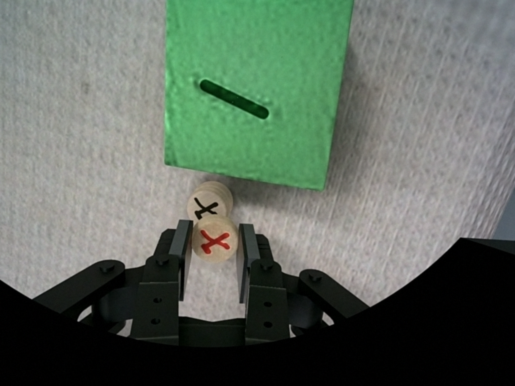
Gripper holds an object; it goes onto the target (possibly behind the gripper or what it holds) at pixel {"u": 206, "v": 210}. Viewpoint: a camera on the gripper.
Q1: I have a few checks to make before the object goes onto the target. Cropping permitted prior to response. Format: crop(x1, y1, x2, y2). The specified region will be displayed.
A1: crop(180, 170, 300, 290)
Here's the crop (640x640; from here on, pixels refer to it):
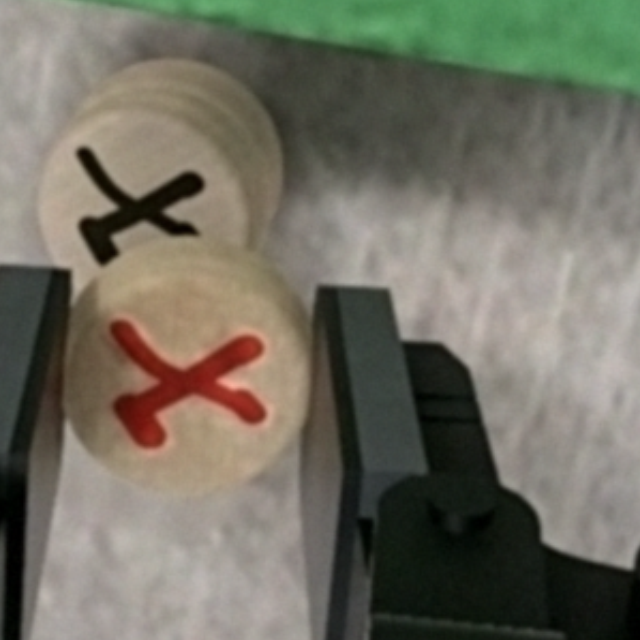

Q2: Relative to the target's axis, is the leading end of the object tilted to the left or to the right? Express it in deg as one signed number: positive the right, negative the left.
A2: -15

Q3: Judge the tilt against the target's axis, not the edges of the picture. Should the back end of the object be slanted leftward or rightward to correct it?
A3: It should be slanted leftward.

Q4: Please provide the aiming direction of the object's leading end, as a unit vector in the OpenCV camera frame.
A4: [-0.09, -0.33, 0.94]

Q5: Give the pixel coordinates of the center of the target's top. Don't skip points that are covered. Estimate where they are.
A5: (139, 217)

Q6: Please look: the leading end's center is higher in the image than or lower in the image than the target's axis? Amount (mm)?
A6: 8 mm lower

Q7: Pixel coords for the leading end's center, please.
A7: (189, 342)

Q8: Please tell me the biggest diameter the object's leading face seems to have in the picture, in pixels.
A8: 243

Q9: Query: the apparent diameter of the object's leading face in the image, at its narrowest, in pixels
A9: 218

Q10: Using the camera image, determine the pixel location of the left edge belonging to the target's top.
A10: (32, 211)

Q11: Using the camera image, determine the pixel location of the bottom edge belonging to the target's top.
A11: (143, 323)

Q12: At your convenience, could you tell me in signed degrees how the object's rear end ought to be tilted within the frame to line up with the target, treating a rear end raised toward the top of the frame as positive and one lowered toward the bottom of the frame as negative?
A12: +4°

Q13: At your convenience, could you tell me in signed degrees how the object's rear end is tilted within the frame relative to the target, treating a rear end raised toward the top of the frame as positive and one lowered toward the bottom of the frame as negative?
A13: -4°

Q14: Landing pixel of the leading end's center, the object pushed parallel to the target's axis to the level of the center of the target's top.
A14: (228, 294)

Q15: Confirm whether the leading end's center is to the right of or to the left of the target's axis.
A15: right

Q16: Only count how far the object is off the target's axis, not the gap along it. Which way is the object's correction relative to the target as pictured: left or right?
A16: Left
